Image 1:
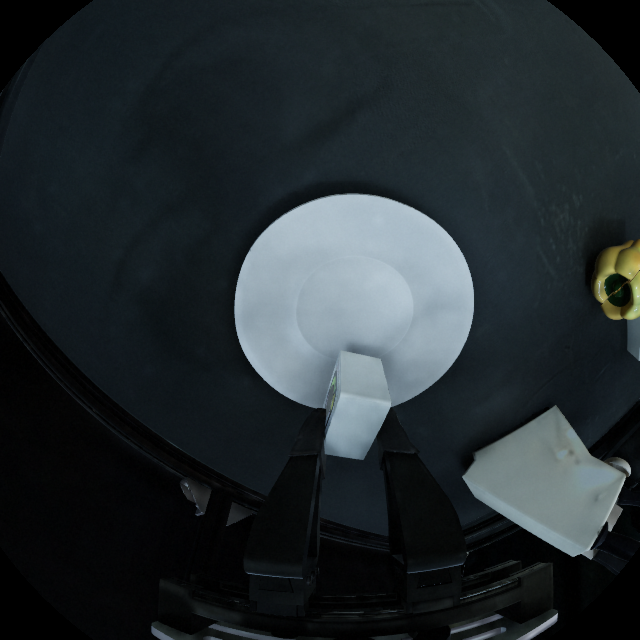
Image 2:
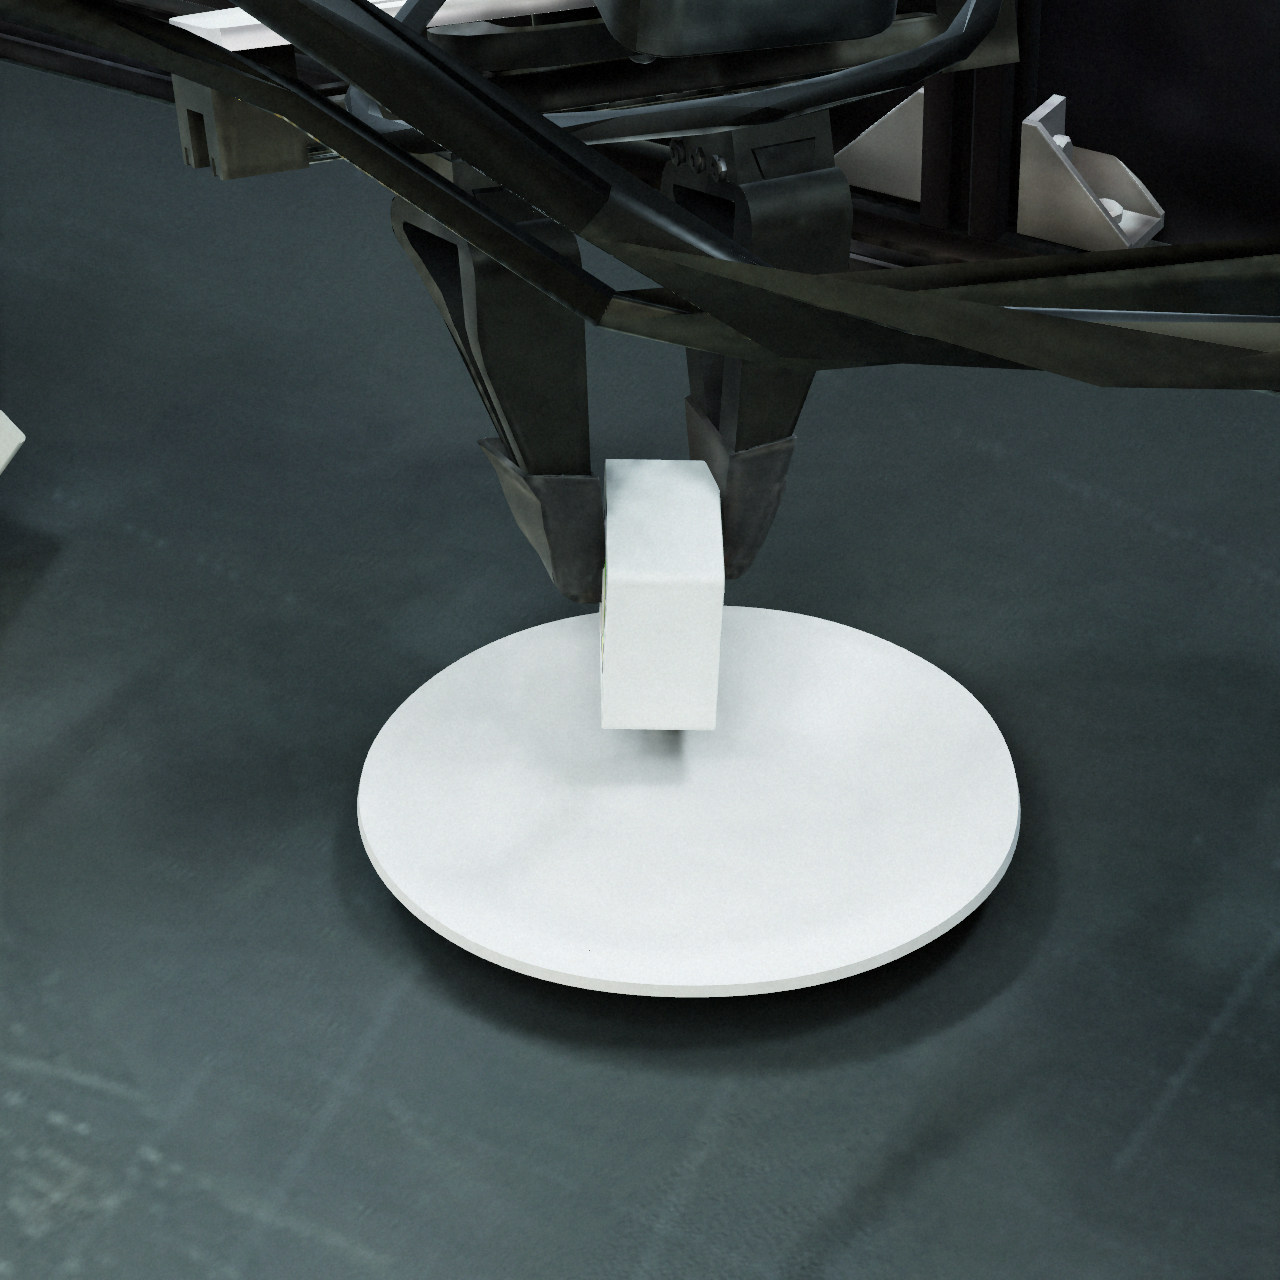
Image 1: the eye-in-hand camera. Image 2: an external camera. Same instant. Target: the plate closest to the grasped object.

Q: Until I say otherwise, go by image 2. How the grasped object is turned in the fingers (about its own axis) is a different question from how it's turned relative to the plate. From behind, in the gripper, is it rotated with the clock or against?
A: with
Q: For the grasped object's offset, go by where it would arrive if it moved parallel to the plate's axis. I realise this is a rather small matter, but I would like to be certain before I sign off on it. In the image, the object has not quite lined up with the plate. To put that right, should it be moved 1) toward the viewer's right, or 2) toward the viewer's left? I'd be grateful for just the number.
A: 1
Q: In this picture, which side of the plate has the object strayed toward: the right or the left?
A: It has strayed toward the left.
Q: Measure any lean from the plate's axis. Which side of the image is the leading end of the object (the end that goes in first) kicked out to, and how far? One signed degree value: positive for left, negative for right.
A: 2.9°
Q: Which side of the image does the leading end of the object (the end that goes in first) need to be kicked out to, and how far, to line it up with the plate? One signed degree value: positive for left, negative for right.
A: -2.9°
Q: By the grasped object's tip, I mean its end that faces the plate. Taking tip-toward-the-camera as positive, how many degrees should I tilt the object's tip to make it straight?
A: 5.0 degrees
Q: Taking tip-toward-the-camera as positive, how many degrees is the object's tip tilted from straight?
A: -5.0 degrees
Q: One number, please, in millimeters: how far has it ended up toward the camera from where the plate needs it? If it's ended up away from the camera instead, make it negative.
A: -32.4 mm
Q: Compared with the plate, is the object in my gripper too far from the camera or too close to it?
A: It's too far from the camera.
